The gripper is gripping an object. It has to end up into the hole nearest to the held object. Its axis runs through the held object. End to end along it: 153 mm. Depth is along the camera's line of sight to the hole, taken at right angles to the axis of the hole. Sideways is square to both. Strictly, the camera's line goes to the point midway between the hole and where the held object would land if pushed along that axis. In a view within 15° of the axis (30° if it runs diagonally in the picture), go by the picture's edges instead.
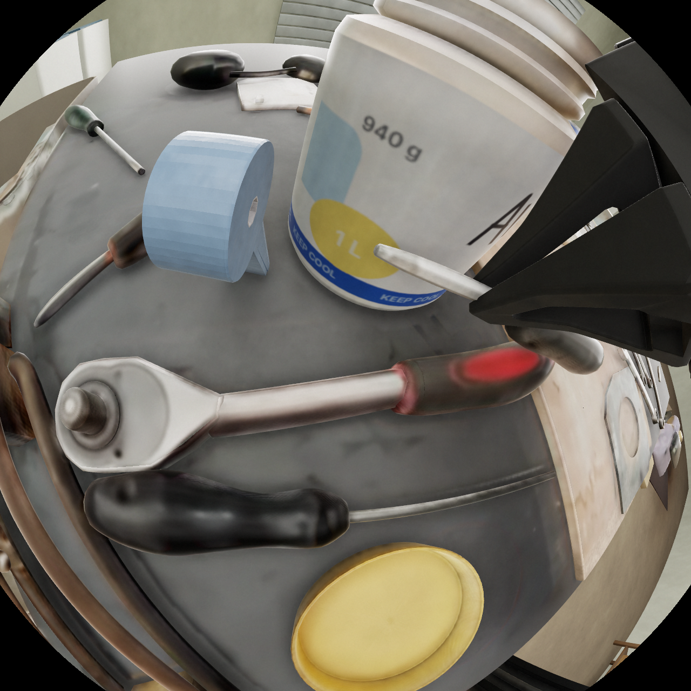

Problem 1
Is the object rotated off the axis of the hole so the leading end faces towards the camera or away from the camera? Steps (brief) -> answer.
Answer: Leading end at [375, 249]
50 mm back along its center line: [494, 302]
If it were straight, that would be at [510, 298]
The difference has a component of 12.4 px away from the camera
At about 1.76 px/mm, that's 12.4 / 1.76 = 7.0 mm
Its back end leans asin(7.0 / 50) = 8° that way, so its leading end points towards the camera
So: Towards
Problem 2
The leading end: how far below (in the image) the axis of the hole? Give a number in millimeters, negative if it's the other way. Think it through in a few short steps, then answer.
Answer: Leading end at [375, 249], hole at [252, 211]
Gap along the axis ≈ 34.6 mm
Pushed straight in, it lands at [252, 218]
Its miss has a component of 6.7 px down in the image
Scale that way ≈ 3.72 px/mm
Offset = 6.7 / 3.72 = 1.8 mm
So: 1.8
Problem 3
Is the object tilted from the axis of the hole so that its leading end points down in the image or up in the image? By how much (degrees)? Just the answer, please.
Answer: Up, 4 degrees
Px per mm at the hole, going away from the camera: 0.8
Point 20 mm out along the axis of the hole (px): [326, 228]
